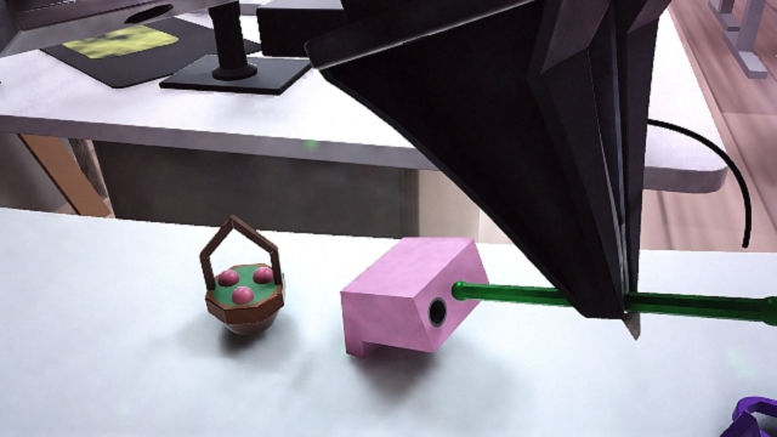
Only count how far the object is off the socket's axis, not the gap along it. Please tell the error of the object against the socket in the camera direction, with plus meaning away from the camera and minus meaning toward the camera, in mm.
+1 mm
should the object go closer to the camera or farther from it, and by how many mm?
closer to the camera, 1 mm
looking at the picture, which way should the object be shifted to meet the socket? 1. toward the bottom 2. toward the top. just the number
1
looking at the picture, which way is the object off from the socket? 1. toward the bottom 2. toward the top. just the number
2
